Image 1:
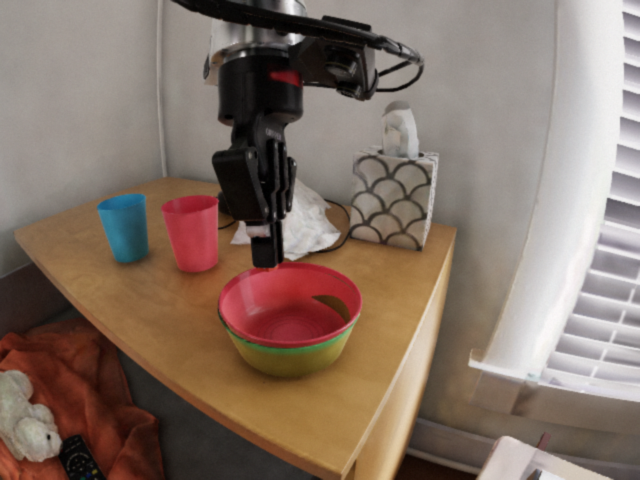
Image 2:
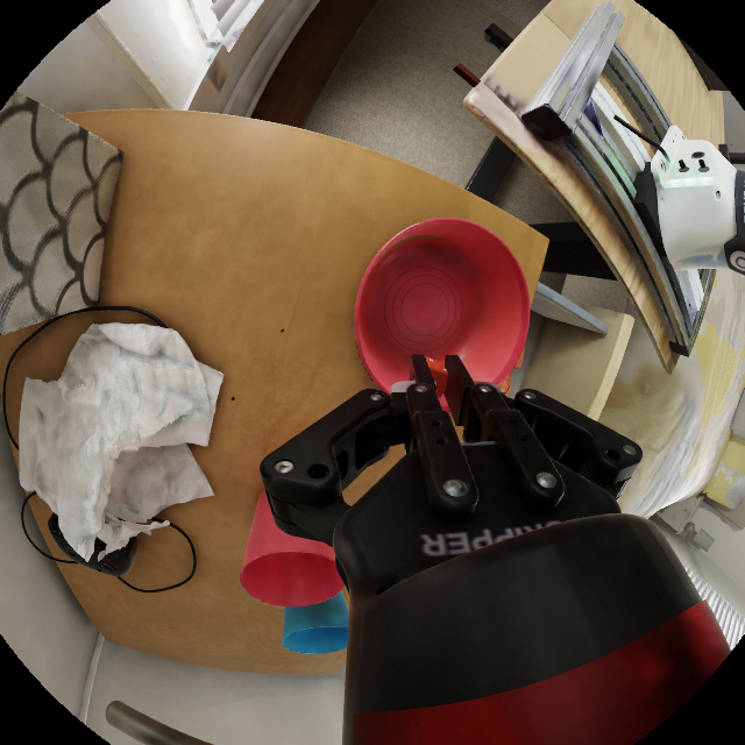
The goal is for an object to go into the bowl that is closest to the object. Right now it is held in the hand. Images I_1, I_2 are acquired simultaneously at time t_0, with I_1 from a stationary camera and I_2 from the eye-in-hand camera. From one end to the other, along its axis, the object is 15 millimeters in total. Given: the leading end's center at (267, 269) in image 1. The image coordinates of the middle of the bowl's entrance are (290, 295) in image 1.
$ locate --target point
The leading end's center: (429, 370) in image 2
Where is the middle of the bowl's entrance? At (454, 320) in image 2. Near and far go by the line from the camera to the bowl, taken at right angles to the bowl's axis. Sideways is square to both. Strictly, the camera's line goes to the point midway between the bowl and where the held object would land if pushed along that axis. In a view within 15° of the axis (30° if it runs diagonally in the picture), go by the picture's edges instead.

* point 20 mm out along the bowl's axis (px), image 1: (289, 275)
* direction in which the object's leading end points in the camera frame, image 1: [0.05, 0.99, 0.16]
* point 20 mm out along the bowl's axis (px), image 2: (471, 326)
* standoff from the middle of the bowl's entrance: 11.1 mm
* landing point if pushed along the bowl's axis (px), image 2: (422, 364)
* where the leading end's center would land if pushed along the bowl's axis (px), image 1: (268, 280)
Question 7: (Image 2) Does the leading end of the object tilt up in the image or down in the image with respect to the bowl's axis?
up
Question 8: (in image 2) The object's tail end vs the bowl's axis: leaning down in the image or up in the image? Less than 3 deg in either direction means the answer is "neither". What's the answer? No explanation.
down
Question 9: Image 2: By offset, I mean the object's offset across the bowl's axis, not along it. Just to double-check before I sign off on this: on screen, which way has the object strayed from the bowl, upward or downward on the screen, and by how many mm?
Downward, 32.5 mm
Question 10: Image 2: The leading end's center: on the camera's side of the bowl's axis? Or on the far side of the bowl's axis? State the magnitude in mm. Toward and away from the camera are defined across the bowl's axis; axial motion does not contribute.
camera's side, 4.5 mm
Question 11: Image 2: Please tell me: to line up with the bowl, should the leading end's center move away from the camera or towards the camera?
away
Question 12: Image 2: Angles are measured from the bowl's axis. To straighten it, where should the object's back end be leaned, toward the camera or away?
It should be leaned away from the camera.
